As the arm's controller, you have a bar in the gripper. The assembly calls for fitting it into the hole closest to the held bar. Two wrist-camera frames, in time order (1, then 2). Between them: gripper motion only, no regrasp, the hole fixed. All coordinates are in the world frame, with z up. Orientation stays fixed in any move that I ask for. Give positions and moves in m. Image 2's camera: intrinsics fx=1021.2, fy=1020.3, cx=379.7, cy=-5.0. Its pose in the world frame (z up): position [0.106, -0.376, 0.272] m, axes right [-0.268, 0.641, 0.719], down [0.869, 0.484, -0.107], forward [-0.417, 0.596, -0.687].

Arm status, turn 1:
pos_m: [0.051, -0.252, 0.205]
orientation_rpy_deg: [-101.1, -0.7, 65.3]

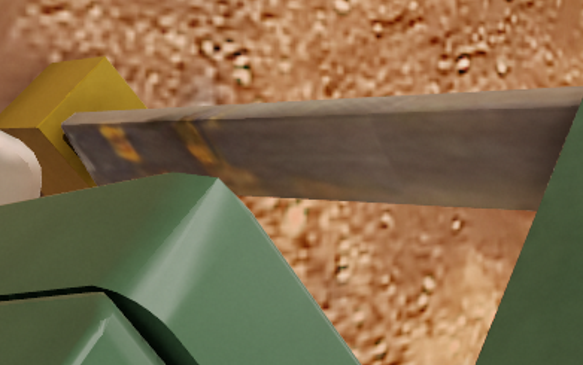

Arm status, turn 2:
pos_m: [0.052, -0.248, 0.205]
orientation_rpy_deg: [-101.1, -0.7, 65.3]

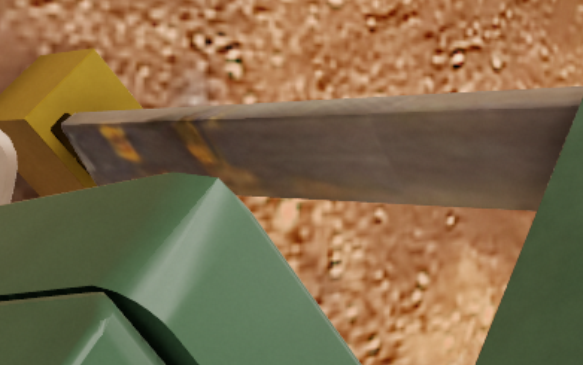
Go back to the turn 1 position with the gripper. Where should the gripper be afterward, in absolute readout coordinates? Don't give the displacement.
[0.051, -0.252, 0.205]
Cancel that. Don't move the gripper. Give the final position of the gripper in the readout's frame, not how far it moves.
[0.052, -0.248, 0.205]
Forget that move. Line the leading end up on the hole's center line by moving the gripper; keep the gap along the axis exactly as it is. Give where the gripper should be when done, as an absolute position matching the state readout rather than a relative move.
[0.052, -0.249, 0.205]
